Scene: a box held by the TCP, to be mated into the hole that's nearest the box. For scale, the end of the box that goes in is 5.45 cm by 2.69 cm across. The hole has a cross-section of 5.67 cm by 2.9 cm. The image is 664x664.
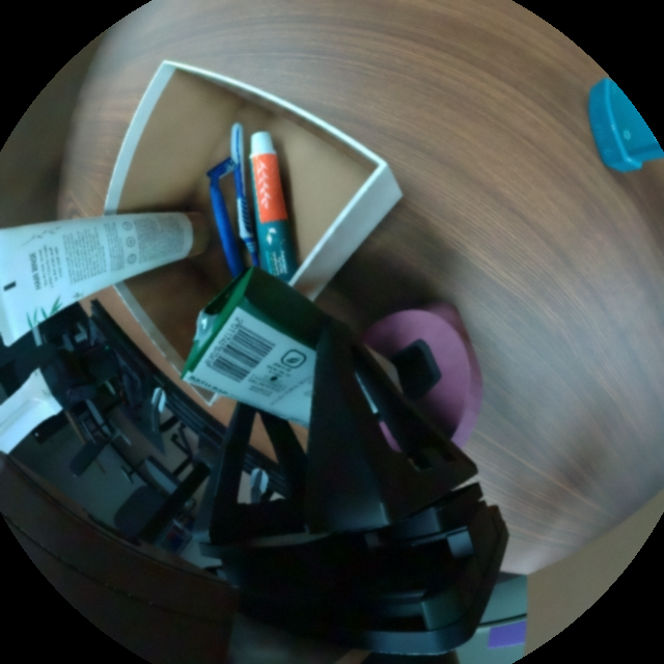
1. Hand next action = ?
Tilt the box's back end 4.1° toward the bottom of the picture, pivoting on its leading end. Move the box 11.4 mm toward the top of the picture and 8.3 mm toward the viewer. Then guide it straight in.
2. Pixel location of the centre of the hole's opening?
(385,389)
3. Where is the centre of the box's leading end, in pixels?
(359,401)
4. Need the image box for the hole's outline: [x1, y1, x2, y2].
[347, 347, 433, 426]
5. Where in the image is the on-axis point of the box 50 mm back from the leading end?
(284,363)
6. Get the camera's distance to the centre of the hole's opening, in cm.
14.2 cm
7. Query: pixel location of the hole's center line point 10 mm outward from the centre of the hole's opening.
(372,384)
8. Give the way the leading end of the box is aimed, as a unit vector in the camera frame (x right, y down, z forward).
[0.71, 0.48, 0.51]
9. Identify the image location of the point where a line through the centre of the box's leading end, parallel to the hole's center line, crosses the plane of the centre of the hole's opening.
(367,404)
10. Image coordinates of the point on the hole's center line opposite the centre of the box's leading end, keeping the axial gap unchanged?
(377,386)
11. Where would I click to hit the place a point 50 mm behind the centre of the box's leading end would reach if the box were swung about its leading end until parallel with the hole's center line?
(279,370)
